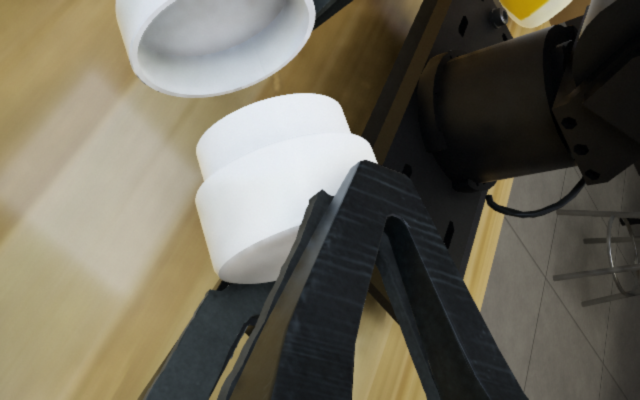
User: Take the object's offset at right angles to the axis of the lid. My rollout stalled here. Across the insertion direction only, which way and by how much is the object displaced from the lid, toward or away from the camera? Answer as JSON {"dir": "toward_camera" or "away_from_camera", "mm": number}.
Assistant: {"dir": "away_from_camera", "mm": 14.5}

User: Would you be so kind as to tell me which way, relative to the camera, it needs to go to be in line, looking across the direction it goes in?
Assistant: Toward the camera

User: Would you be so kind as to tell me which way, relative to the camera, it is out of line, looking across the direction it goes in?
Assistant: Away from the camera

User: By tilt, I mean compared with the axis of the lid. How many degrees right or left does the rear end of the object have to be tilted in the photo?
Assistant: 2.3° right.

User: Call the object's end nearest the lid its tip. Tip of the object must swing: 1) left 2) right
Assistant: 1

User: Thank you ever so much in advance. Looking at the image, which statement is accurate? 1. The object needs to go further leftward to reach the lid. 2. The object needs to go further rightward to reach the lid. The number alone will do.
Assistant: 1

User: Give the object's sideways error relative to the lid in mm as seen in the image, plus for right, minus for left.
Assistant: +1.6 mm
